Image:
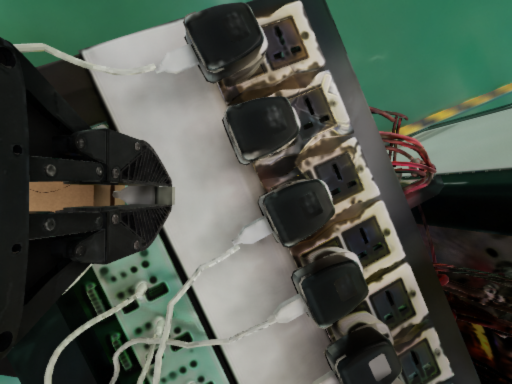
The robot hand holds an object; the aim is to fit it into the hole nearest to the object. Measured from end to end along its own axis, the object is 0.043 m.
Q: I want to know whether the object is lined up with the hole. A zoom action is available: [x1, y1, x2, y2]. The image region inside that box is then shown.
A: [60, 150, 170, 260]
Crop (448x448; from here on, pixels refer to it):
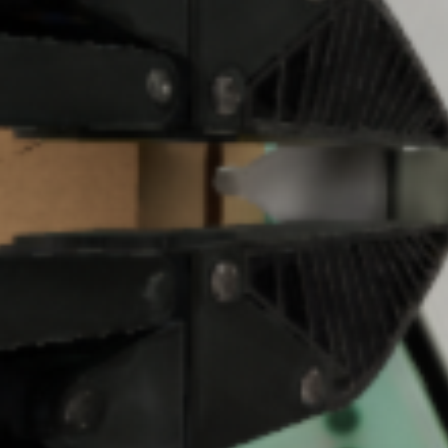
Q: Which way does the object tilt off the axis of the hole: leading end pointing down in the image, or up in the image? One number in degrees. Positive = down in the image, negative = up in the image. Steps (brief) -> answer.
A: Leading end at (222,181)
30 mm back along its center line: (388,185)
If it were straight, that would be at (408,183)
The difference has a component of 2.2 px down in the image
At about 5.82 px/mm, that's 2.2 / 5.82 = 0.4 mm
Its tail end leans asin(0.4 / 30) = 1° that way, so its leading end points up in the image
Answer: -1
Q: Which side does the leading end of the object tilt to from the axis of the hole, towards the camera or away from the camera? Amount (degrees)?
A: Away, 22°
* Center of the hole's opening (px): (214,190)
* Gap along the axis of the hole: 3.6 mm
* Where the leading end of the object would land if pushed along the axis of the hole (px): (199,180)
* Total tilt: 22°
